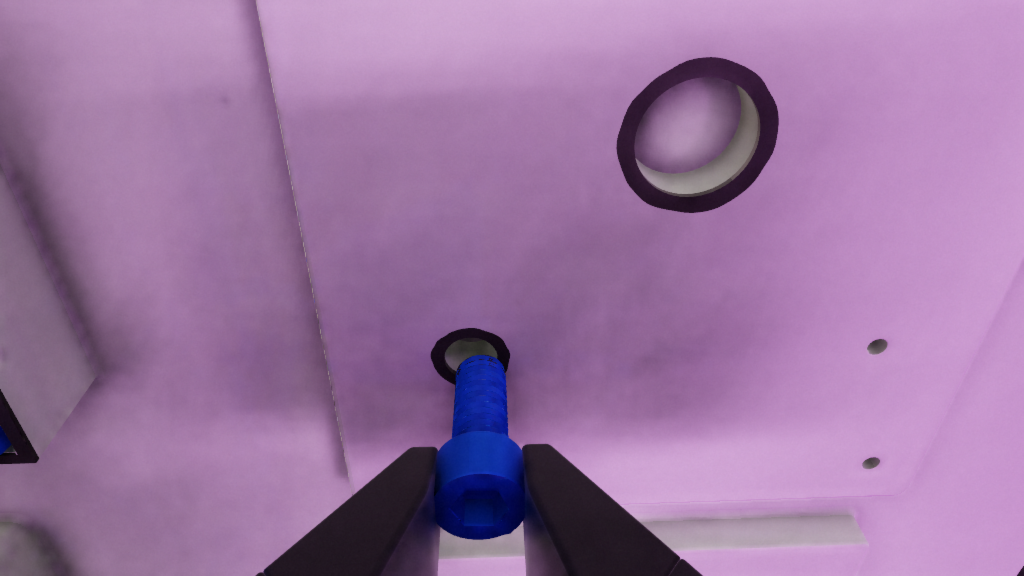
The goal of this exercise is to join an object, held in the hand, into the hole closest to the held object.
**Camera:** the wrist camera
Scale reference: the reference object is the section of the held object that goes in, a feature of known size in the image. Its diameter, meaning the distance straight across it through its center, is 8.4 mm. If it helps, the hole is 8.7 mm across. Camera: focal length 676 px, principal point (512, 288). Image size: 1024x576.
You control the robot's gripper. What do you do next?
Tilt the object's tail end 2.8 degrees away from the camera, pivoting on its leading end. Shift the object 0.0016 m left and 0.0026 m towards the camera. Then guide it straight in.
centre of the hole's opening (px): (471, 358)
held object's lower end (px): (480, 374)
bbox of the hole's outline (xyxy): [444, 337, 497, 378]
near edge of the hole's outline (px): (470, 337)
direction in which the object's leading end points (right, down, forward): [-0.06, -0.52, 0.85]
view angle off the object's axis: 38.5 degrees
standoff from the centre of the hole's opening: 0.0011 m
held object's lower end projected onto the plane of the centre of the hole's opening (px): (480, 370)
